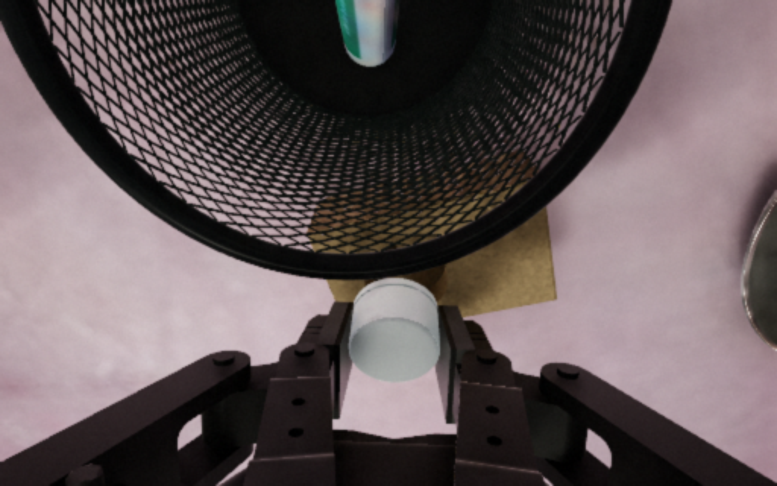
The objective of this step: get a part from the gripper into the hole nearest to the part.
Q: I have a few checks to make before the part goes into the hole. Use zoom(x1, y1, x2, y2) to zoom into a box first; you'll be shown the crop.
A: zoom(260, 210, 450, 400)
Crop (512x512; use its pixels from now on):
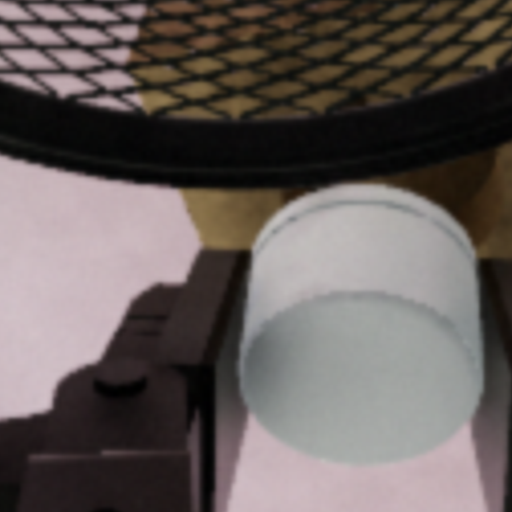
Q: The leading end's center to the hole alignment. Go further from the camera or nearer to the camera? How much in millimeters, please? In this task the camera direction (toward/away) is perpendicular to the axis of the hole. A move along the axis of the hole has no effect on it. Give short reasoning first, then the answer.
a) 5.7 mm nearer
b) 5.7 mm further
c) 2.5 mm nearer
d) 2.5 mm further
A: Leading end at (363, 274), hole at (392, 191)
Gap along the axis ≈ 10.6 mm
Pushed straight in, it lands at (365, 224)
Its miss has a component of 34.3 px further from the camera
Scale that way ≈ 5.97 px/mm
Offset = 34.3 / 5.97 = 5.7 mm
Answer: a
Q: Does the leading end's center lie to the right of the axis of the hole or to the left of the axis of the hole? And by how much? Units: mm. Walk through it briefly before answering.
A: Leading end at (363, 274), hole at (392, 191)
Gap along the axis ≈ 10.6 mm
Pushed straight in, it lands at (365, 224)
Its miss has a component of 26.9 px to the left
Scale that way ≈ 7.34 px/mm
Offset = 26.9 / 7.34 = 3.7 mm
Answer: 3.7 mm left
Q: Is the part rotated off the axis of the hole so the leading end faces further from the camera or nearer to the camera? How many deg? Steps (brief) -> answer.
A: Leading end at (363, 274)
10 mm back along its center line: (362, 329)
If it were straight, that would be at (362, 327)
The difference has a component of 2.3 px further from the camera
At about 6.2 px/mm, that's 2.3 / 6.2 = 0.4 mm
Its back end leans asin(0.4 / 10) = 2° that way, so its leading end points nearer to the camera
Answer: 2 degrees nearer
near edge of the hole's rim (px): (395, 94)
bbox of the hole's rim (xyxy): [281, 94, 505, 279]
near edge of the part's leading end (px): (364, 182)
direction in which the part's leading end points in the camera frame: [0.03, -0.55, 0.84]
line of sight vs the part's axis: 42 degrees
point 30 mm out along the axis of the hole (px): (392, 346)
